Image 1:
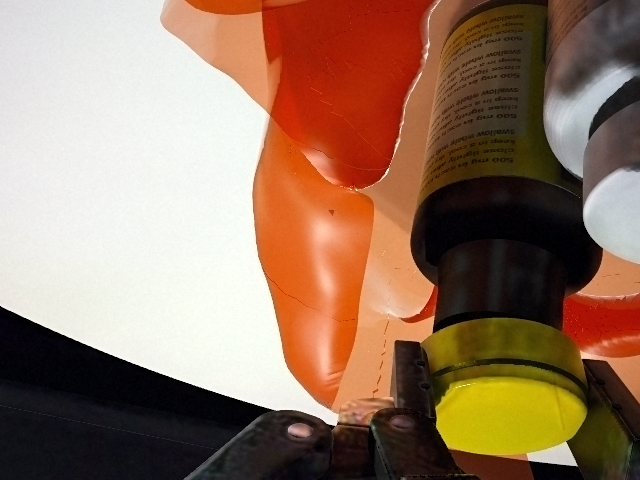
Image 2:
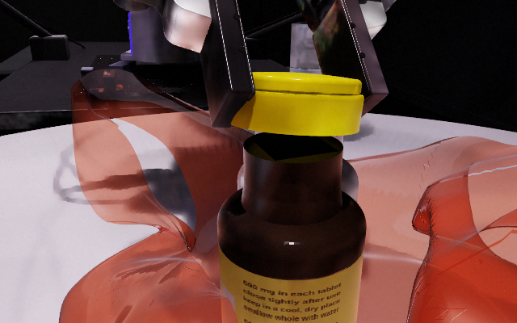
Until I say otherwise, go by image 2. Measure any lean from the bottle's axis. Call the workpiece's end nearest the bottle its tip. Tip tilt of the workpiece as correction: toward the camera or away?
As correction, the tip should be tilted 10° away from the camera.

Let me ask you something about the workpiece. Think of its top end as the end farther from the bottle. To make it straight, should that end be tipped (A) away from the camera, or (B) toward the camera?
B

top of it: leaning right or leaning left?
right

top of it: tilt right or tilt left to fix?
left
